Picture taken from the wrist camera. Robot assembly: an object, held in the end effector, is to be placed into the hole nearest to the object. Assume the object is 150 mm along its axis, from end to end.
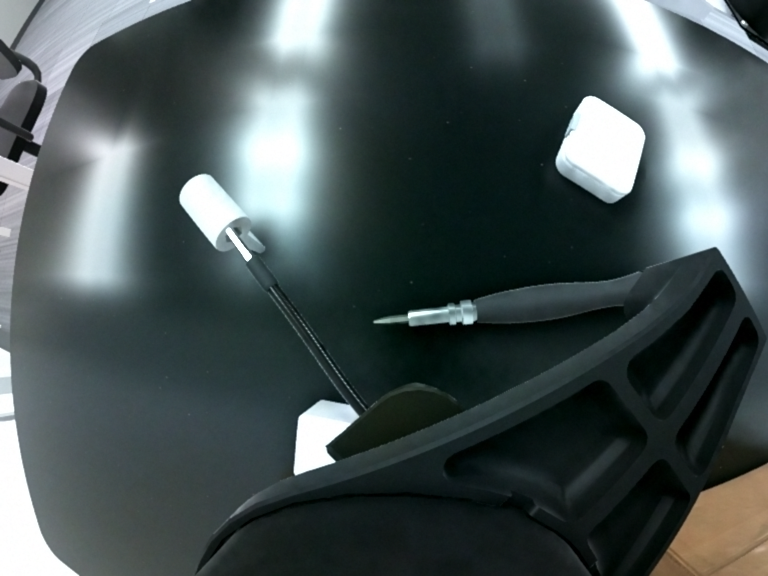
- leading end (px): (228, 228)
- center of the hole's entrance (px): (233, 234)
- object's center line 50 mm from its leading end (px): (292, 315)

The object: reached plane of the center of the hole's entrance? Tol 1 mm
yes
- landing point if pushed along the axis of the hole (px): (227, 228)
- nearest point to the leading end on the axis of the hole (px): (234, 235)

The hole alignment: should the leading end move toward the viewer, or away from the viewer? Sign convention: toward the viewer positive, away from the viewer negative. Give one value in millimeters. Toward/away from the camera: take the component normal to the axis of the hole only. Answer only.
-7.7

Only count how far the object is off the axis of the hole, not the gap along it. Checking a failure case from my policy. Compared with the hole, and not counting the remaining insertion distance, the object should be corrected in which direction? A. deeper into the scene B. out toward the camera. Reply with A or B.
A

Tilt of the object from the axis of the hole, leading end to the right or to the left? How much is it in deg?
right, 4.8 degrees

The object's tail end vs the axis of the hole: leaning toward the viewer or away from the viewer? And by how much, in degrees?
toward, 2.2 degrees

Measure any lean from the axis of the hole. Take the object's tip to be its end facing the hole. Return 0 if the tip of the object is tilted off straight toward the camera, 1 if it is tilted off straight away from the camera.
1
